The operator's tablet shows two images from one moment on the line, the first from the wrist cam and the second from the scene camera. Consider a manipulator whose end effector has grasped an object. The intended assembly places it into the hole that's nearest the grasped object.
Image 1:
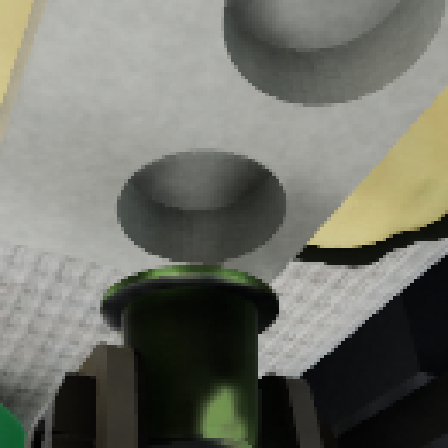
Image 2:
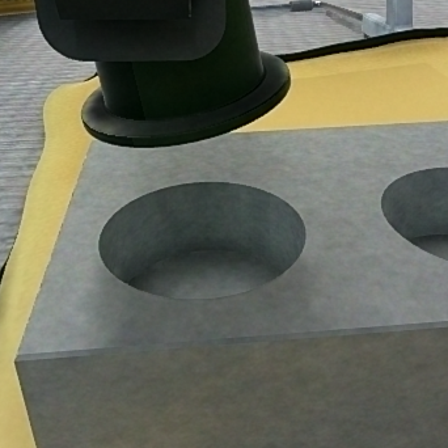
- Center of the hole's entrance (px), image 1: (202, 212)
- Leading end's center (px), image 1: (190, 306)
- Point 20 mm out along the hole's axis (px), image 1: (205, 287)
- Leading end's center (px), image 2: (187, 97)
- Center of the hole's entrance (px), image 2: (202, 230)
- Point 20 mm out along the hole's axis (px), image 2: (197, 127)
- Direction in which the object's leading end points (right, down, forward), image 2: [0.17, 0.86, 0.48]
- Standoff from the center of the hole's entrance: 24.3 mm
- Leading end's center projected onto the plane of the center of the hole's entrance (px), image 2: (195, 222)
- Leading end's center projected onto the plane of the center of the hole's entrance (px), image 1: (187, 212)
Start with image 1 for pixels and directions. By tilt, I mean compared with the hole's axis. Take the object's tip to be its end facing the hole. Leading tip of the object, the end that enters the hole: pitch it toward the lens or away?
Away
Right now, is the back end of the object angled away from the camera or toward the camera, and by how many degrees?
Away from the camera, 9 degrees
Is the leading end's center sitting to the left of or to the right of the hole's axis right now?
Left
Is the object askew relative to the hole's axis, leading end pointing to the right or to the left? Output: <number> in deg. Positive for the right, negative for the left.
1
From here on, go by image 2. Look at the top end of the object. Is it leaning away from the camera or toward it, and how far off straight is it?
Toward the camera, 3 degrees
